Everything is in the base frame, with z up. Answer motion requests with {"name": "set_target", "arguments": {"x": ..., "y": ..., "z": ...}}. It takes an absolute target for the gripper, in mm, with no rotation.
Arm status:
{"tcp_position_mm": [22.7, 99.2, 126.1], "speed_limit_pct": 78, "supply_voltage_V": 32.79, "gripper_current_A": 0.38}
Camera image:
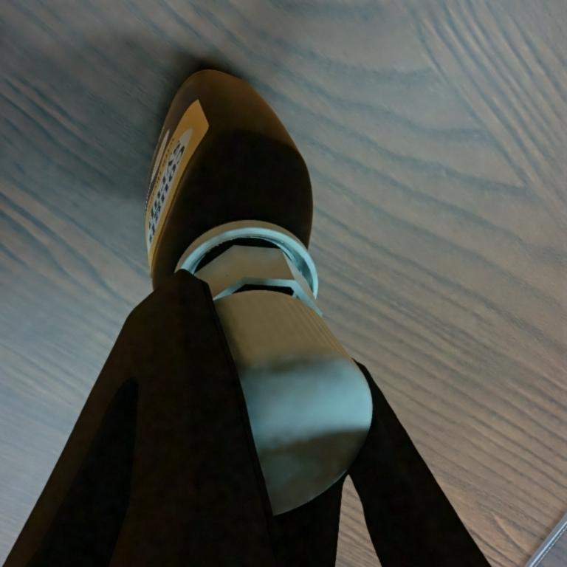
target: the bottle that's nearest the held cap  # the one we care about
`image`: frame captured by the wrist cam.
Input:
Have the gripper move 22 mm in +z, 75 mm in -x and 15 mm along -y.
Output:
{"name": "set_target", "arguments": {"x": -52.3, "y": 84.2, "z": 148.1}}
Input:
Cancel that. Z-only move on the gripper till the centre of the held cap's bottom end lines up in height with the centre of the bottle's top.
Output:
{"name": "set_target", "arguments": {"x": 22.7, "y": 99.2, "z": 107.3}}
